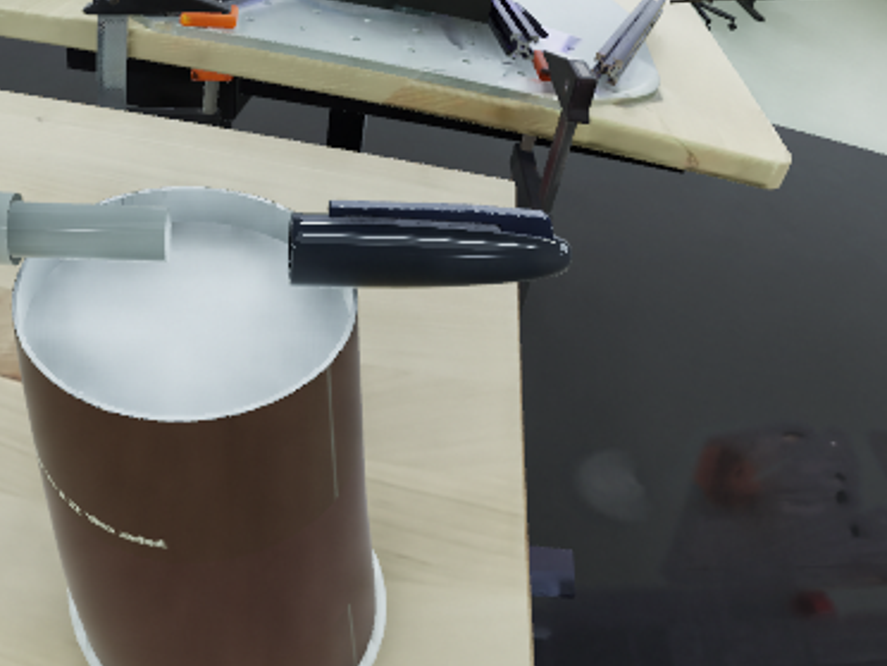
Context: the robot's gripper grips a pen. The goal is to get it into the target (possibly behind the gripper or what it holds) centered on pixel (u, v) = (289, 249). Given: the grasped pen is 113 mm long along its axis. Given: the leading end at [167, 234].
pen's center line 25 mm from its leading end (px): [25, 229]
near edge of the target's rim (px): [291, 249]
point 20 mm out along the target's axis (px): [173, 245]
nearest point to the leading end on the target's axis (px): [168, 245]
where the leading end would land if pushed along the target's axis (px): [290, 238]

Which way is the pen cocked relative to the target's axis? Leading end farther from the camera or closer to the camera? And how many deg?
farther, 1.3°
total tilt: 1.3°
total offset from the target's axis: 3 mm
